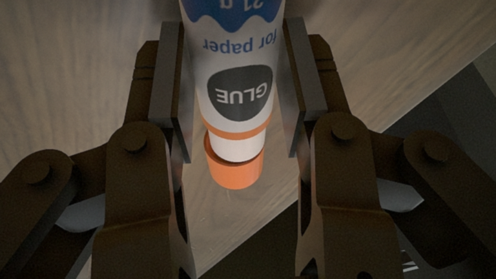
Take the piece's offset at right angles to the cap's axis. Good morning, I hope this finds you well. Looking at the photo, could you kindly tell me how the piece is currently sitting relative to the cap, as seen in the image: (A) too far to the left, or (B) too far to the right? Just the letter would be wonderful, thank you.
B
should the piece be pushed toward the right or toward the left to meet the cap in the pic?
toward the left
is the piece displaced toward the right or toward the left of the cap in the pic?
toward the right
